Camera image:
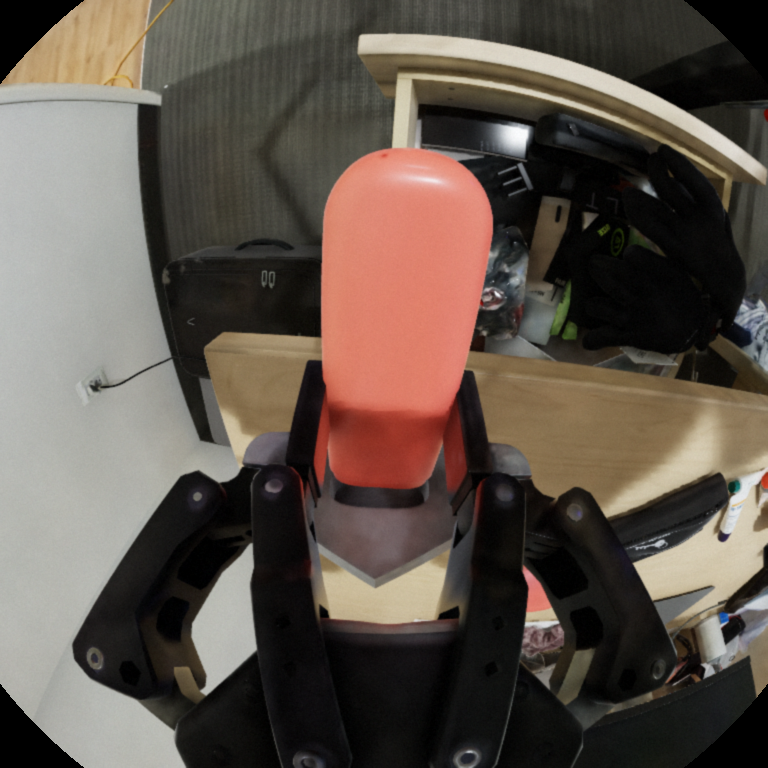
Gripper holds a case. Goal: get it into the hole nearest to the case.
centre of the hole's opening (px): [379, 486]
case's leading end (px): [380, 469]
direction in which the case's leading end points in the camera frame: [-0.07, 0.70, 0.72]
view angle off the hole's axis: 28 deg
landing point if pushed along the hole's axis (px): [380, 478]
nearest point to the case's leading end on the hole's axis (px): [379, 478]

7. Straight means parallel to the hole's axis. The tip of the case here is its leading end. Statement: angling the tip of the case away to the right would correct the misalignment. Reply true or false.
true

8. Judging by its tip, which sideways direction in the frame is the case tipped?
Left

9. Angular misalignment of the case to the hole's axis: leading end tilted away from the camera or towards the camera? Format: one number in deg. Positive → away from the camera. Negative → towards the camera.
1

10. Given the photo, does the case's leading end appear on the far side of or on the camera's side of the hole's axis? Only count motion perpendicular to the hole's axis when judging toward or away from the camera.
far side
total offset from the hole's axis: 4.2 mm
